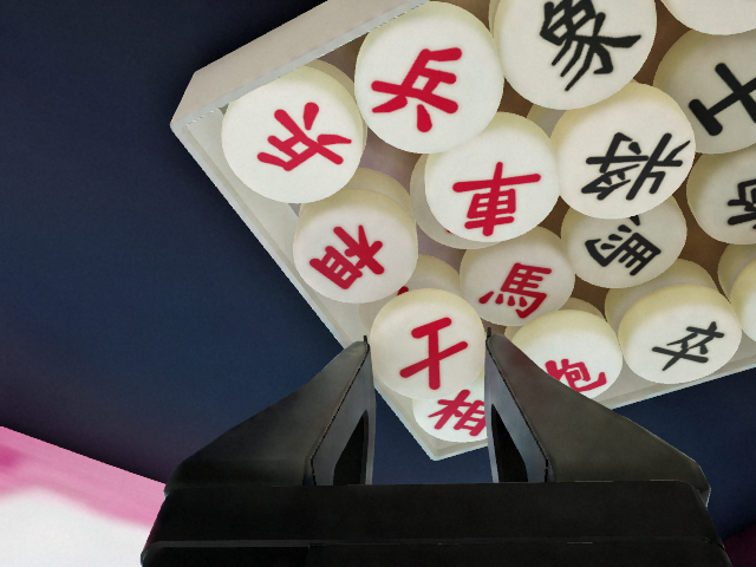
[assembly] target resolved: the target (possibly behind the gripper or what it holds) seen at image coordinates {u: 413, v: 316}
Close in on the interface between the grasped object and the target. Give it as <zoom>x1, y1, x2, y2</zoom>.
<zoom>290, 220, 550, 480</zoom>
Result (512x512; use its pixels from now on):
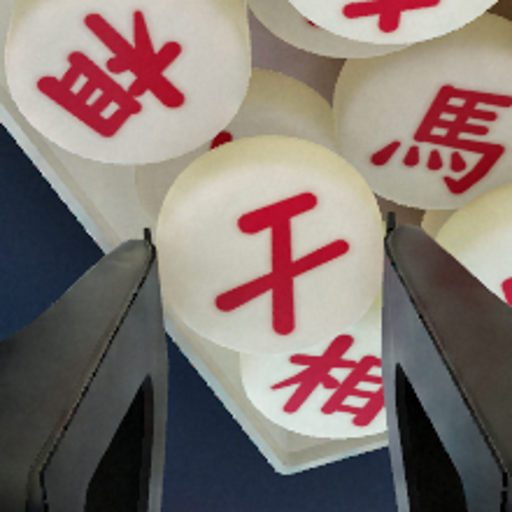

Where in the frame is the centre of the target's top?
(241, 191)

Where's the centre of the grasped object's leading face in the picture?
(268, 226)

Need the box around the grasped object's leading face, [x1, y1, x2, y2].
[159, 129, 379, 315]

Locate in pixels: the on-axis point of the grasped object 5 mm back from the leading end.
(270, 249)

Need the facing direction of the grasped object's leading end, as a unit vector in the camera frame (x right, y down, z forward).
[0.03, -0.48, 0.88]

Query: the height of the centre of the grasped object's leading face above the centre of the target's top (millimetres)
6 mm

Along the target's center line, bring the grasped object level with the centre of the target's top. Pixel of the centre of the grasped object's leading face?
(267, 189)

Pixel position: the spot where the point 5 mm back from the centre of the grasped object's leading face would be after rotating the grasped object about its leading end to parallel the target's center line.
(270, 256)

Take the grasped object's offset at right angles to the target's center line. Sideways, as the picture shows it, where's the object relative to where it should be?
Too far right

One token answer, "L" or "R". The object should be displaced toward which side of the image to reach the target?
L

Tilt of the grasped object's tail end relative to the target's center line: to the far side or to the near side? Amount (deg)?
near side, 12°

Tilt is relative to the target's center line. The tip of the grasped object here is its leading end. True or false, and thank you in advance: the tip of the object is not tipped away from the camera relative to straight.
False

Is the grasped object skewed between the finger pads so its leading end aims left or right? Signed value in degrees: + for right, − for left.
0
